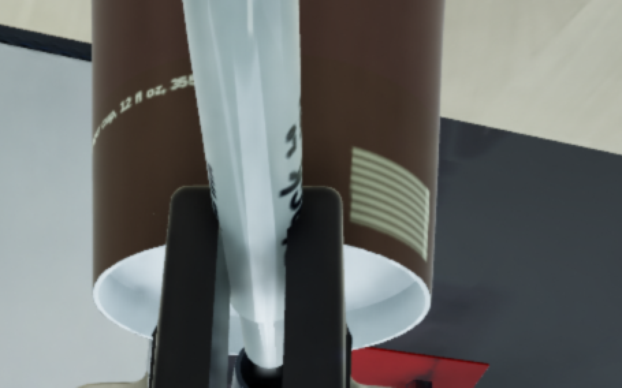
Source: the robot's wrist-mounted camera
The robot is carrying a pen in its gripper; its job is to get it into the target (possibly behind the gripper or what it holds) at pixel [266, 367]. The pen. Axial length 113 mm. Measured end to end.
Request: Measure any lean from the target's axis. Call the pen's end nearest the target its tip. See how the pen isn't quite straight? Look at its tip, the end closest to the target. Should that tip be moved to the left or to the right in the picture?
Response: Left
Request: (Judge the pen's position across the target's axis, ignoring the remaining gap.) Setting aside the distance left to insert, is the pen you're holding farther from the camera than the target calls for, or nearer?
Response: Nearer
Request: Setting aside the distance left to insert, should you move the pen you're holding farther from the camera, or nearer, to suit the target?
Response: Farther
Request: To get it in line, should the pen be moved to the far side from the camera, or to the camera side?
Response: To the far side from the camera, 2 mm.
